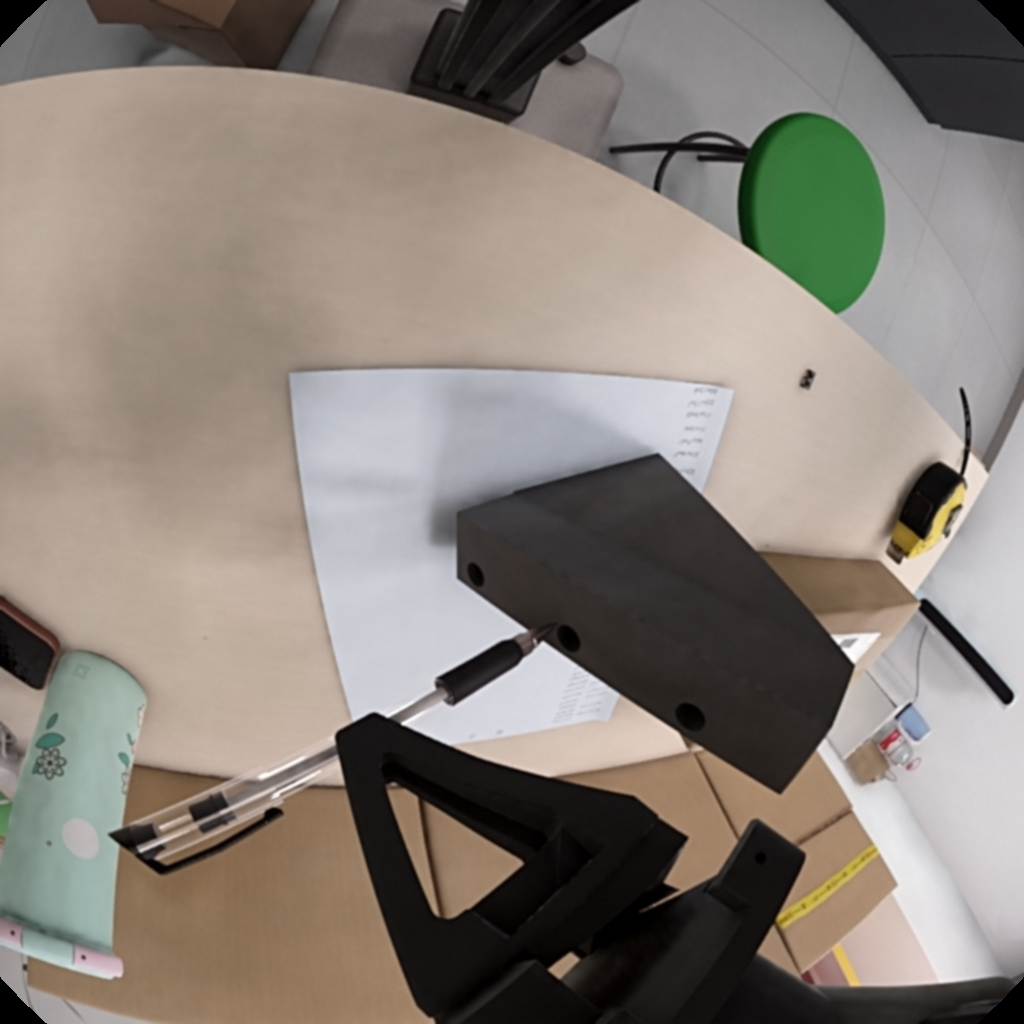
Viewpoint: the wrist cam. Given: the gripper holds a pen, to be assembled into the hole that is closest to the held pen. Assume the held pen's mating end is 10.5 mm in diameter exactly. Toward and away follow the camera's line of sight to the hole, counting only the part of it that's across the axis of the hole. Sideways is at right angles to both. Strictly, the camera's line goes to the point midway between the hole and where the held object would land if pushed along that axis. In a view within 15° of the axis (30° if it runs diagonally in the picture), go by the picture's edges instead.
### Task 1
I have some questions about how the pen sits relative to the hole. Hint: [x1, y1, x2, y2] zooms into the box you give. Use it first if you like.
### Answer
[490, 560, 600, 670]
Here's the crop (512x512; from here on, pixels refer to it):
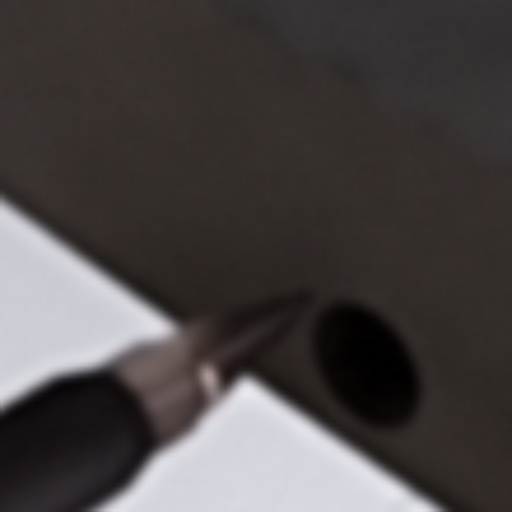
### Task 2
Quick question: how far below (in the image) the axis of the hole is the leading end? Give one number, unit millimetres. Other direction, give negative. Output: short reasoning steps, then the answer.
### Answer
Leading end at (311, 294), hole at (365, 366)
Gap along the axis ≈ 0.4 mm
Pushed straight in, it lands at (314, 292)
Its miss has a component of 90.1 px up in the image
Scale that way ≈ 12.3 px/mm
Offset = 90.1 / 12.3 = 7.3 mm
So: -7.3
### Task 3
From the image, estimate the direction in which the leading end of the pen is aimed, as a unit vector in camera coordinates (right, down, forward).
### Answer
[0.72, -0.28, 0.64]
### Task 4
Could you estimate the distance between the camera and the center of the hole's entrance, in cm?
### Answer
18.0 cm
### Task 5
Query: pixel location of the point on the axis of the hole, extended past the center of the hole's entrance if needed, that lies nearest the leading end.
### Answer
(362, 368)
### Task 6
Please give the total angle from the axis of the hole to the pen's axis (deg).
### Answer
1°
